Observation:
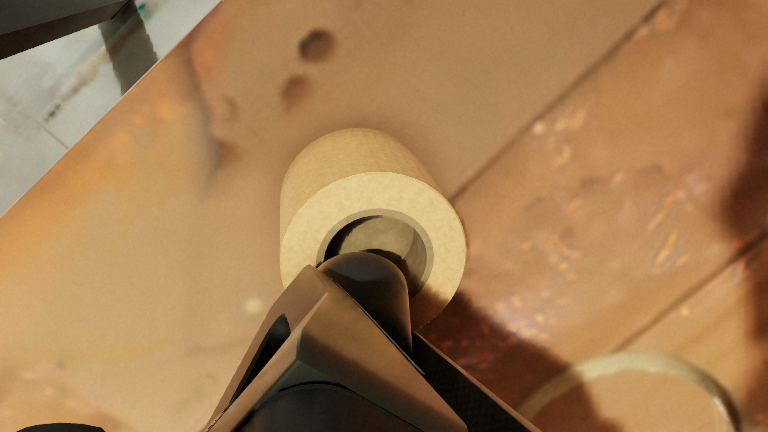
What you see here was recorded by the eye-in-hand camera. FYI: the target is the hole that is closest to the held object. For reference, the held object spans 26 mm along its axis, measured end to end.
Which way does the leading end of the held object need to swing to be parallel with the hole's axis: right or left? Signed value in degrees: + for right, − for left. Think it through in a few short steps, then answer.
Leading end at (357, 291)
10 mm back along its center line: (357, 318)
If it were straight, that would be at (362, 314)
The difference has a component of 5.5 px left
At about 4.73 px/mm, that's 5.5 / 4.73 = 1.2 mm
Its back end leans asin(1.2 / 10) = 7° that way, so its leading end points right
Final answer: -7
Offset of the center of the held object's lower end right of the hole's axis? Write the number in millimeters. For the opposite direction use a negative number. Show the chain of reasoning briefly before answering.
Leading end at (357, 291), hole at (375, 262)
Gap along the axis ≈ 2.7 mm
Pushed straight in, it lands at (355, 285)
Its miss has a component of 25.0 px left
Scale that way ≈ 4.37 px/mm
Offset = 25.0 / 4.37 = 5.7 mm
Final answer: -5.7
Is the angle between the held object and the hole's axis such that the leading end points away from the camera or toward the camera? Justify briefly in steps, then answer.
Leading end at (357, 291)
10 mm back along its center line: (357, 318)
If it were straight, that would be at (362, 314)
The difference has a component of 3.4 px away from the camera
At about 4.07 px/mm, that's 3.4 / 4.07 = 0.8 mm
Its back end leans asin(0.8 / 10) = 5° that way, so its leading end points toward the camera
Final answer: toward
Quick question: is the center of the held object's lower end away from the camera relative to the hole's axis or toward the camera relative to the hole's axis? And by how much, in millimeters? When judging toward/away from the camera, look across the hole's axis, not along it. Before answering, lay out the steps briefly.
Leading end at (357, 291), hole at (375, 262)
Gap along the axis ≈ 2.7 mm
Pushed straight in, it lands at (355, 285)
Its miss has a component of 17.2 px away from the camera
Scale that way ≈ 3.88 px/mm
Offset = 17.2 / 3.88 = 4.4 mm
Final answer: 4.4 mm away
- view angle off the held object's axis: 35 deg
